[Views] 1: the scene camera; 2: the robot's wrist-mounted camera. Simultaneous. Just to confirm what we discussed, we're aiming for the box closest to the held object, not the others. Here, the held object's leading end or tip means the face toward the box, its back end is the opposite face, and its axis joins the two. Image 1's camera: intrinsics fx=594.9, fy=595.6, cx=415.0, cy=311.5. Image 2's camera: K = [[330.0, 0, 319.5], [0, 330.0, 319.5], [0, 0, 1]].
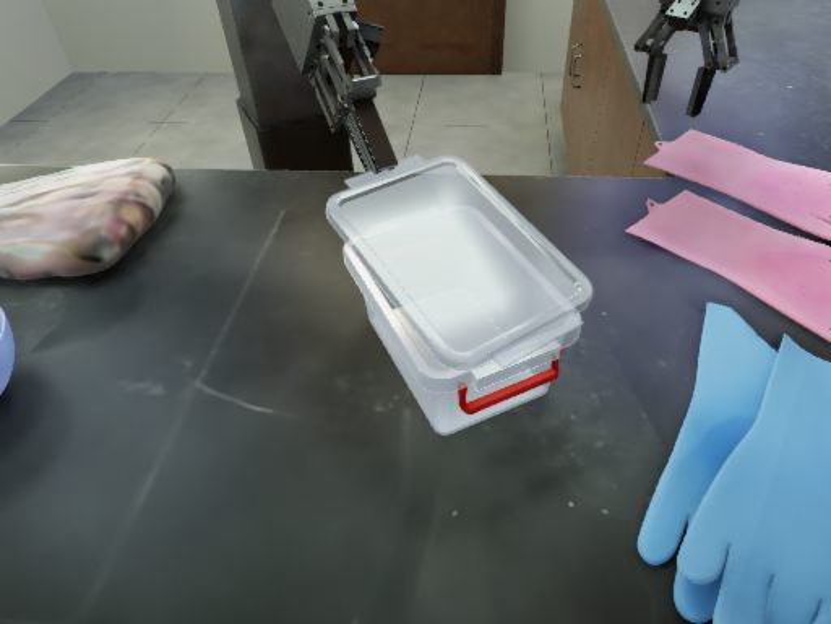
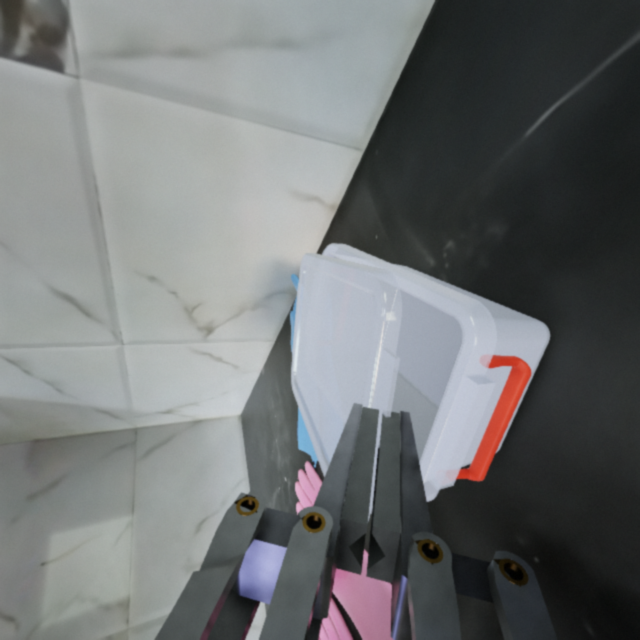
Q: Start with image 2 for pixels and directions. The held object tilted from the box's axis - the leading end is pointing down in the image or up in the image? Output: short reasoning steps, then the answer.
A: Leading end at (328, 353)
10 mm back along its center line: (316, 353)
If it were straight, that would be at (316, 354)
The difference has a component of 0.7 px up in the image
At about 1.33 px/mm, that's 0.7 / 1.33 = 0.5 mm
Its back end leans asin(0.5 / 10) = 3° that way, so its leading end points down in the image
=> Down
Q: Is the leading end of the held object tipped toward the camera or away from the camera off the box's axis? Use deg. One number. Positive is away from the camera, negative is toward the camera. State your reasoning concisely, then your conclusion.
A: If it were straight, the held object would be seen about 63° from end-on
It's seen about 73° from end-on
Its back end leans 73 - 63 = 10° away from the camera, so its leading end points toward the camera
=> -10
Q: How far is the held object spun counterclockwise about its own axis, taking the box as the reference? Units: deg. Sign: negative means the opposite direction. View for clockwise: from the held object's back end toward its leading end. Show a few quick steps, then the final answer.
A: Across its leading end, its midline runs from (319, 437) to (339, 258)
Matched to the box, that would run from (316, 429) to (343, 261)
So it's rolled about 8° counterclockwise
=> +8
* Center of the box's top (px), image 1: (452, 278)
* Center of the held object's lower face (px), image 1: (453, 251)
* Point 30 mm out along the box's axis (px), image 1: (452, 250)
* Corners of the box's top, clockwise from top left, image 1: (333, 235), (465, 195), (599, 331), (434, 397)
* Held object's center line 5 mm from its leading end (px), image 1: (454, 247)
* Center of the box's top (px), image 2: (357, 349)
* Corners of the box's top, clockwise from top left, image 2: (319, 238), (503, 321), (420, 532), (299, 361)
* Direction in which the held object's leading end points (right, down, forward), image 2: [0.97, 0.04, 0.26]
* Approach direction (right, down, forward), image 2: [0.90, 0.00, 0.43]
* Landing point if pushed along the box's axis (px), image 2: (358, 352)
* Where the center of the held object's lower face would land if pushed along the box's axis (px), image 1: (453, 276)
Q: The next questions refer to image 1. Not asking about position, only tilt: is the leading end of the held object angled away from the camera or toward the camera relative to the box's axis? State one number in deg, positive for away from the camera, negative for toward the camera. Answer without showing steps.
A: +8
